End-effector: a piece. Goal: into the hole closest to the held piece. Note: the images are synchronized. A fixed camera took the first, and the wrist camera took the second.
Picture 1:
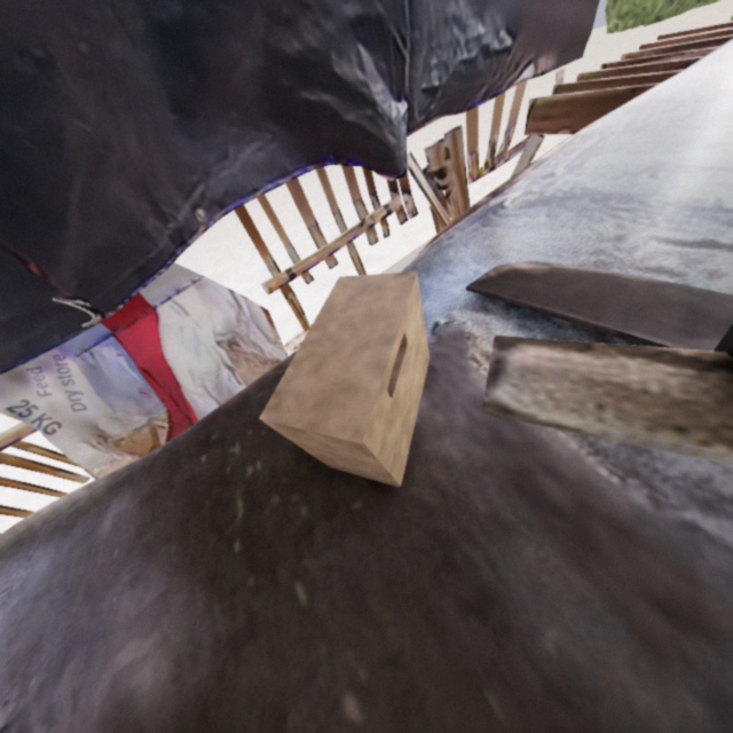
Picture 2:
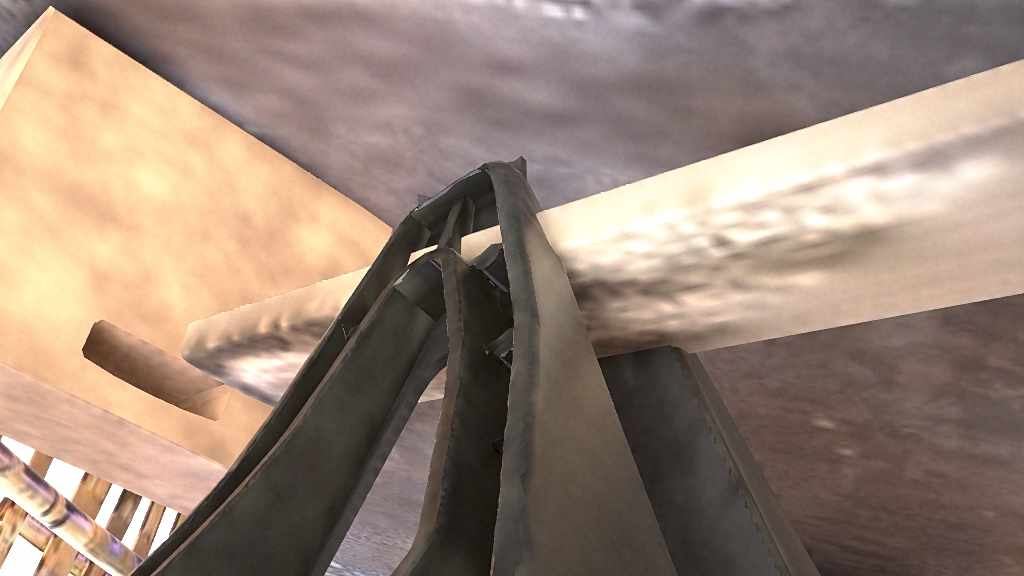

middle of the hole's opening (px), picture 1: x=398, y=363
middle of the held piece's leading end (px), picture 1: x=488, y=371
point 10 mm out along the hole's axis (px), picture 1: x=429, y=366
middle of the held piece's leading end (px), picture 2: x=254, y=374
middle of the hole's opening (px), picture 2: x=158, y=373
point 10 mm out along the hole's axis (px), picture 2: x=190, y=360
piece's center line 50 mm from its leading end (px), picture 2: x=529, y=308
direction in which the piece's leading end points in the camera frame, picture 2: [-0.70, 0.18, 0.69]
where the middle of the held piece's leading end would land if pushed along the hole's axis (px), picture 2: x=164, y=406
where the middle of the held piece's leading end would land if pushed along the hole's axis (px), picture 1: x=393, y=363

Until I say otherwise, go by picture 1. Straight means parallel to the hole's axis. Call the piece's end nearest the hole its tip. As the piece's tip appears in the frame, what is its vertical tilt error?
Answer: Tip tilted up

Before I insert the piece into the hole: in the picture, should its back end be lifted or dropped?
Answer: Lifted

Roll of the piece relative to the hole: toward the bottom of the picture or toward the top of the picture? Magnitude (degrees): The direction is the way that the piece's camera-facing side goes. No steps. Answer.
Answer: down, 3°

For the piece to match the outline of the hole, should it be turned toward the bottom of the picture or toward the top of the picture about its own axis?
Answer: up

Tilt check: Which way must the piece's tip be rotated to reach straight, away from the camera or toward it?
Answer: The tip must be rotated 3° toward the camera.

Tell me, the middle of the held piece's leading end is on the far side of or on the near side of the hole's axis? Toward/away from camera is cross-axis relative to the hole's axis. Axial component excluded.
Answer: near side

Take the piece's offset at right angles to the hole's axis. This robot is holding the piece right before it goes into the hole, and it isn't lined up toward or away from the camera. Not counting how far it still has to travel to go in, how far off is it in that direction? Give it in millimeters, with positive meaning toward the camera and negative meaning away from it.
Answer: +4.9 mm

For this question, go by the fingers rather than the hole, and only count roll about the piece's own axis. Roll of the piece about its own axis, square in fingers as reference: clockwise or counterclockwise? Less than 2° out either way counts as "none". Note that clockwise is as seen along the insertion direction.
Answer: counterclockwise
